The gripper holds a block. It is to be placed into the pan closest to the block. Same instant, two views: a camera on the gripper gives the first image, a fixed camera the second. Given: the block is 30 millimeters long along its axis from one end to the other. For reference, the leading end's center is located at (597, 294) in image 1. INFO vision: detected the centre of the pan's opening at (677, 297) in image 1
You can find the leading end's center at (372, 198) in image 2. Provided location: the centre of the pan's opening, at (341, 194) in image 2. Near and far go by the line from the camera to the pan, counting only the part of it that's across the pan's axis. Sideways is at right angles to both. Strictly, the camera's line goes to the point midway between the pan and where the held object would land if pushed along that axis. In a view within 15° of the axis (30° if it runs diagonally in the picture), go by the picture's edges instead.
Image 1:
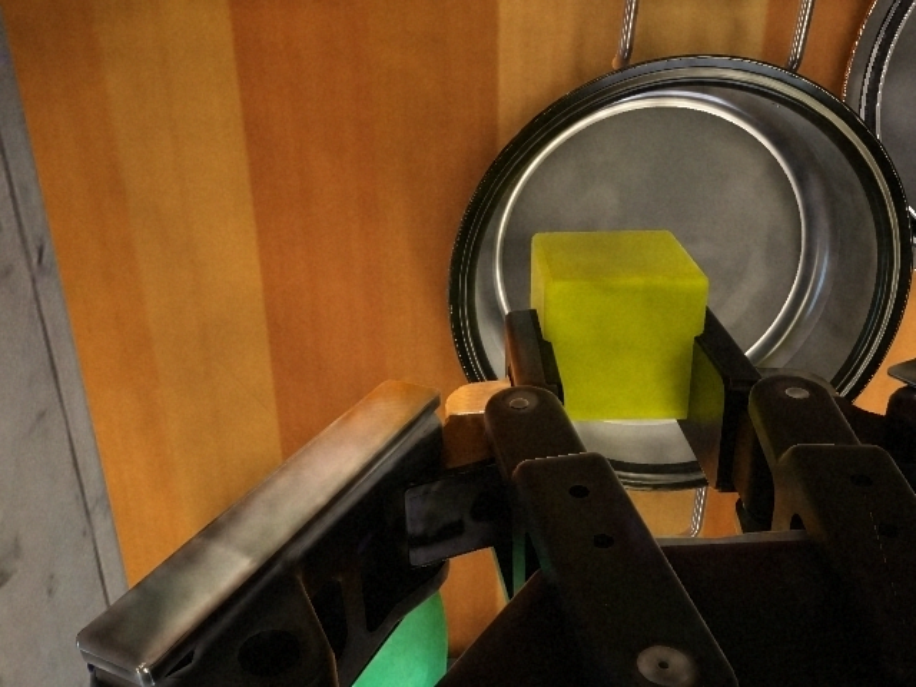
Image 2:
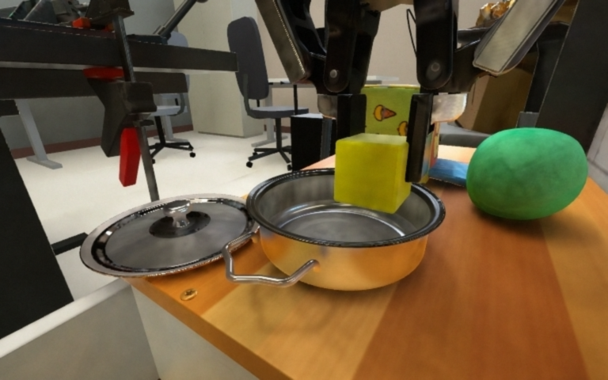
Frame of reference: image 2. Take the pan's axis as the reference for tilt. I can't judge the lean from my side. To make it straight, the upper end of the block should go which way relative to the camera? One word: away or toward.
toward
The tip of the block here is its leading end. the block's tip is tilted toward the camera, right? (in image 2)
yes
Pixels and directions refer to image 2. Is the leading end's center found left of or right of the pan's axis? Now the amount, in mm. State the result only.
16.0 mm right
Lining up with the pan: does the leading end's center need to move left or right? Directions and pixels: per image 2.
Left
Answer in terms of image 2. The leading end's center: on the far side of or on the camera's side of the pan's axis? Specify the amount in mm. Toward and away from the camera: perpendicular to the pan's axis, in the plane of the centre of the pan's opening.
8.2 mm to the camera's side
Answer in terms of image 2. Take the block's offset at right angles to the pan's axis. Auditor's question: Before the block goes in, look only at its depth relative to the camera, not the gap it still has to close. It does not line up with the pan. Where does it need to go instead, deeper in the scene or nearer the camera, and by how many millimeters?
Deeper in the scene, 8.2 mm
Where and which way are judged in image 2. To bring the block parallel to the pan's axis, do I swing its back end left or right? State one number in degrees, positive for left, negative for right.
0
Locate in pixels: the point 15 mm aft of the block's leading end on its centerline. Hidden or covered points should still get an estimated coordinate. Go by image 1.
(609, 322)
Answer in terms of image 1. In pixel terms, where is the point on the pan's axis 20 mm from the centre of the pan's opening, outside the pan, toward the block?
(701, 332)
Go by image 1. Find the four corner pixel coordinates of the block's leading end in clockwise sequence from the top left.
(531, 231), (671, 228), (659, 354), (529, 357)
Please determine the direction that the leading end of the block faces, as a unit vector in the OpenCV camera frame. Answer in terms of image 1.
[-0.01, -0.42, 0.91]
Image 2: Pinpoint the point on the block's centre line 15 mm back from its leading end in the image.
(375, 168)
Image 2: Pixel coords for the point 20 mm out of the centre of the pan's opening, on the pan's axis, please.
(342, 158)
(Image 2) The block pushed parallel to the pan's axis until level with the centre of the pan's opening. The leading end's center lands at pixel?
(372, 202)
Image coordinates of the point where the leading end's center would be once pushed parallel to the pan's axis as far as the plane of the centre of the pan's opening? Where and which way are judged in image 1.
(596, 291)
